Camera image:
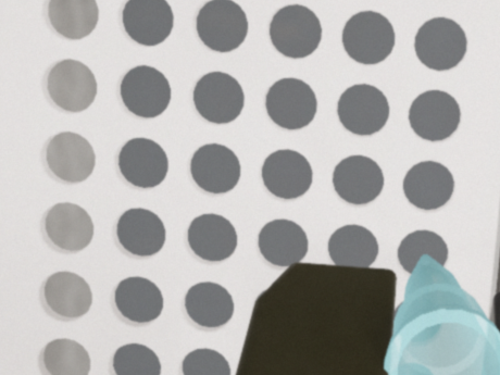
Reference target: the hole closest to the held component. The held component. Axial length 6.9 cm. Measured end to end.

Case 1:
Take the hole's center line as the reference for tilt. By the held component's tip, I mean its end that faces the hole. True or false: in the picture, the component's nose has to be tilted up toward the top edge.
True

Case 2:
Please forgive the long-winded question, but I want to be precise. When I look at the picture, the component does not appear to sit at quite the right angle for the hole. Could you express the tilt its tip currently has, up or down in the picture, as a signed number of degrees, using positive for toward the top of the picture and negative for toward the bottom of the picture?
-8°

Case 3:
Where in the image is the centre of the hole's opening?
(422, 255)

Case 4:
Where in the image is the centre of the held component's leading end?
(425, 259)

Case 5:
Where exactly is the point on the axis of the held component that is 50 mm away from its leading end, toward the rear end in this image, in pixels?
(438, 321)

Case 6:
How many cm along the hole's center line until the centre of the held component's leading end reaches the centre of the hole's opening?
Can't tell exactly when looking along the axis: roughly 0.00 to 1.20 cm. A look from the side would help.

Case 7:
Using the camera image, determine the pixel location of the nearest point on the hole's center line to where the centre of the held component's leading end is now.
(423, 260)

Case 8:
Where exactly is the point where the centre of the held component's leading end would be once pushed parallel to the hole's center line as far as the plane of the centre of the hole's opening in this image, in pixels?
(425, 254)
